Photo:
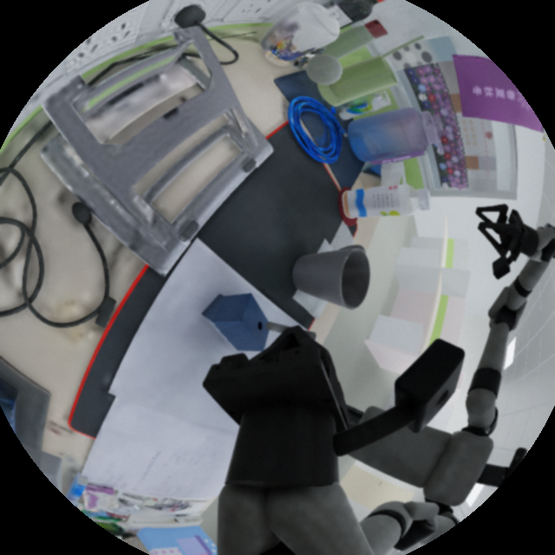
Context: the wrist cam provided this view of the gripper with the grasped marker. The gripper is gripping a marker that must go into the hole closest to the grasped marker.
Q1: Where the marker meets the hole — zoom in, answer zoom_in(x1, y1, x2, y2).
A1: zoom_in(210, 270, 310, 370)
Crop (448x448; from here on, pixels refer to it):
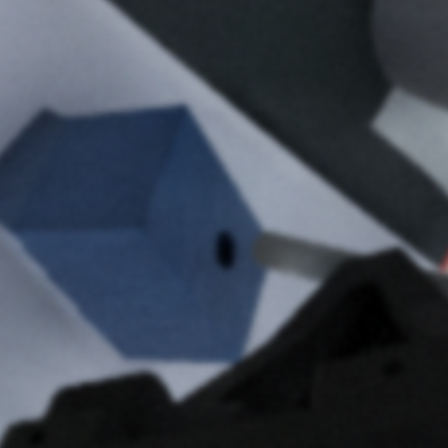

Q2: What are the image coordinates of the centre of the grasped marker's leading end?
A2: x=265, y=248

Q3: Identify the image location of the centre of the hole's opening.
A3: x=225, y=250

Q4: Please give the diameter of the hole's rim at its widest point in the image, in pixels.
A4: 39 px

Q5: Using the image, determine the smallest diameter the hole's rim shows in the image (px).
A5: 19 px

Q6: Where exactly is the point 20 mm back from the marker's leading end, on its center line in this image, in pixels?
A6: x=318, y=262

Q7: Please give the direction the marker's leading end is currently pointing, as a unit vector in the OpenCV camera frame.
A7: [-0.64, 0.01, 0.77]

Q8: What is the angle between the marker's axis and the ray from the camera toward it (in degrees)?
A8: 39°

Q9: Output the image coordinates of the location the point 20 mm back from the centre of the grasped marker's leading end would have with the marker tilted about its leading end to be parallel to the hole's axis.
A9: x=340, y=245

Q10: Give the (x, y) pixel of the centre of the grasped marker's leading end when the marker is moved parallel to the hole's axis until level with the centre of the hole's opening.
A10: x=230, y=250

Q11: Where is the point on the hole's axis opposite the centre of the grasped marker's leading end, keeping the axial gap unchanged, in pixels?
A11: x=260, y=248

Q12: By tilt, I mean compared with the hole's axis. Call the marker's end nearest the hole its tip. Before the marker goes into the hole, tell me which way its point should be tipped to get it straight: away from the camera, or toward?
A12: Toward

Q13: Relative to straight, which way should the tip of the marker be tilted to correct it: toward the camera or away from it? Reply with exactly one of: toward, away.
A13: toward

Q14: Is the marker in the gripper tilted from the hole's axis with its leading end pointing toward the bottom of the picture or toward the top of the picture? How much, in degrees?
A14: Up, 11°

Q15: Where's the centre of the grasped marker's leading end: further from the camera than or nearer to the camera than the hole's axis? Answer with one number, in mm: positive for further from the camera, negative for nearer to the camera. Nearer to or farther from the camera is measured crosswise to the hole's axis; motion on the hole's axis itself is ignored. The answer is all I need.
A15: 3
